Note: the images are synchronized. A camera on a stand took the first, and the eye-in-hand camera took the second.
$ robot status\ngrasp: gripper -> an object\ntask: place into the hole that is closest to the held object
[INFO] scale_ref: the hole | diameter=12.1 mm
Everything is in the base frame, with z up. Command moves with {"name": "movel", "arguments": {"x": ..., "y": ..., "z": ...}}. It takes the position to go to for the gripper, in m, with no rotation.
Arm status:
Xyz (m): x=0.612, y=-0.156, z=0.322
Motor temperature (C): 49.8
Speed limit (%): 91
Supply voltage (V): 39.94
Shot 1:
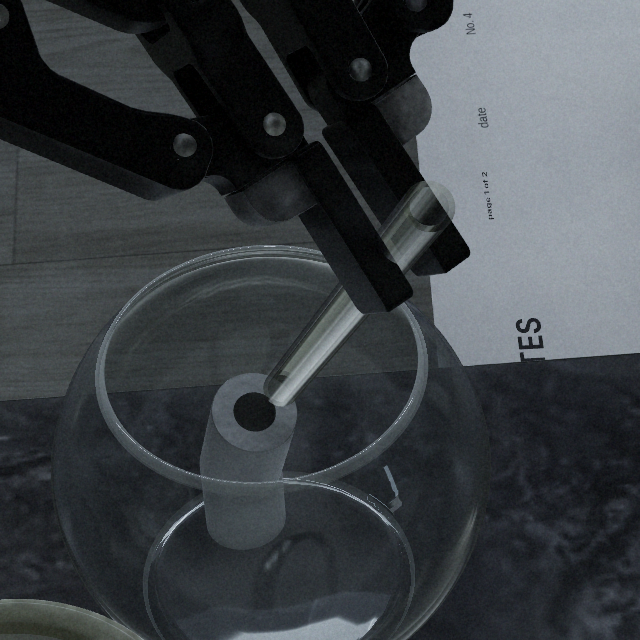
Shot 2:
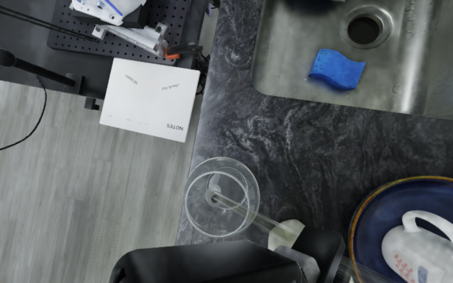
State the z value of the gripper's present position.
0.322 m
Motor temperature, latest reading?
49.8 C
